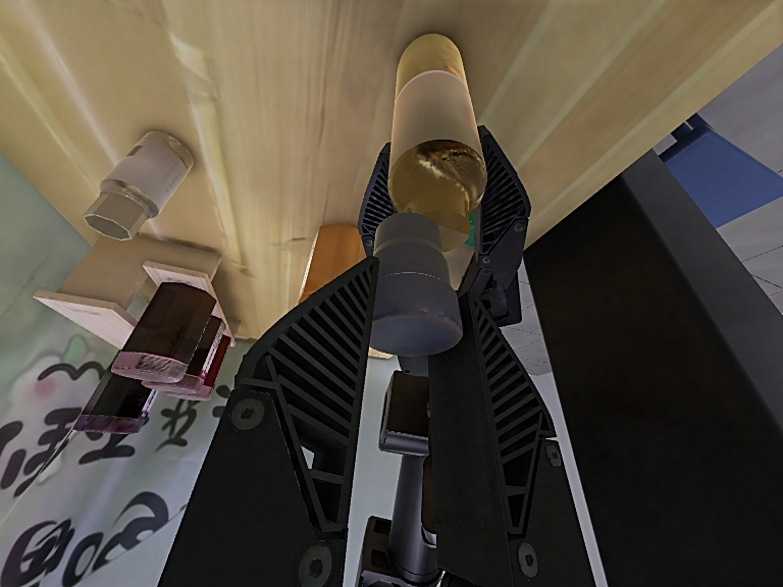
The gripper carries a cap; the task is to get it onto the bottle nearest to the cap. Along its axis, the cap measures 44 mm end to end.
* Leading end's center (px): (407, 237)
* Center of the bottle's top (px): (439, 233)
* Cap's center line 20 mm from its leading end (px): (407, 277)
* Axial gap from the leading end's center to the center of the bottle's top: 2.7 mm
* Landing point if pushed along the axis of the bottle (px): (407, 233)
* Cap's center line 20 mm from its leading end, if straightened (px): (406, 278)
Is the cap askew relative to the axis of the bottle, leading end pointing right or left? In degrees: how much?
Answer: 1 deg left
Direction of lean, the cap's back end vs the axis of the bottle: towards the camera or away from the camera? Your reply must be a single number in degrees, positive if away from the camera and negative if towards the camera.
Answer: -3
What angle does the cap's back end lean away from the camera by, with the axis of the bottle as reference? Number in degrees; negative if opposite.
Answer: -3
